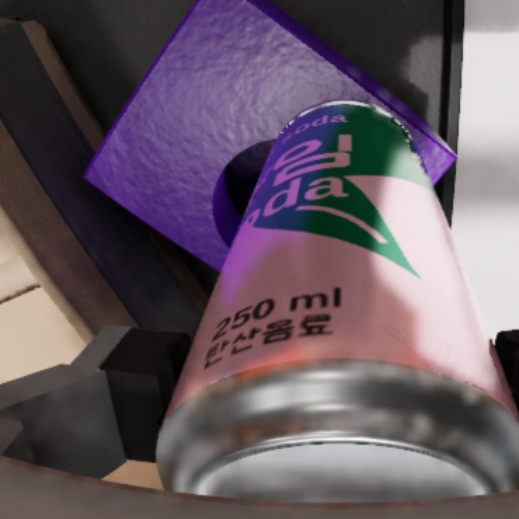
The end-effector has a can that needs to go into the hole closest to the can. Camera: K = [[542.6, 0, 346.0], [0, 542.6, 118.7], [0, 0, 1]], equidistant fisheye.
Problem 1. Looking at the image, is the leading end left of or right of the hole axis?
right

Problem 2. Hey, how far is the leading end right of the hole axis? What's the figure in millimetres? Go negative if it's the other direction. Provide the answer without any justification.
21.4

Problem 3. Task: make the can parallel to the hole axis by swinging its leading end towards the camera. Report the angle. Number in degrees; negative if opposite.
-1

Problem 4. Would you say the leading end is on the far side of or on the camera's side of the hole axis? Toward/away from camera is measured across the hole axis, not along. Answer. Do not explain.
camera's side
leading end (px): (344, 172)
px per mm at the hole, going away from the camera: 2.5
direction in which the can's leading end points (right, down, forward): [0.00, -0.26, 0.97]
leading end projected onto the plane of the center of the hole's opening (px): (342, 162)
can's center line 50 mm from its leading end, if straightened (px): (358, 237)
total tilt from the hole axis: 4 degrees
